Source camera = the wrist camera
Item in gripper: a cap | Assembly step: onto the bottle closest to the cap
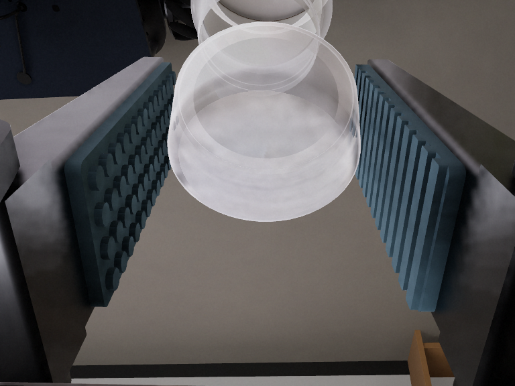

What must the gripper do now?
Shift the cap 3 mm to the left and 1 mm nearer to the camera. Then push it straight on.

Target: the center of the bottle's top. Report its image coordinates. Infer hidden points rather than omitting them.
[258, 41]

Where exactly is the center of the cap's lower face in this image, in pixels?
[265, 104]

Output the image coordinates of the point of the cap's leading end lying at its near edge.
[271, 18]

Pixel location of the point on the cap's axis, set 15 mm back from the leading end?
[263, 146]

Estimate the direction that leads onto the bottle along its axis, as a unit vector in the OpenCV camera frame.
[0.04, -0.74, 0.68]

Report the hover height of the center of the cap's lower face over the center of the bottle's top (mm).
27

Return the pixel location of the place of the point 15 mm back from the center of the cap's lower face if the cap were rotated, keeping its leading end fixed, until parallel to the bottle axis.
[263, 147]

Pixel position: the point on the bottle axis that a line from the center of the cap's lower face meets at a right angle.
[254, 101]

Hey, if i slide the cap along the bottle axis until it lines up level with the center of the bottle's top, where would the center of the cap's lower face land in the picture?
[268, 44]
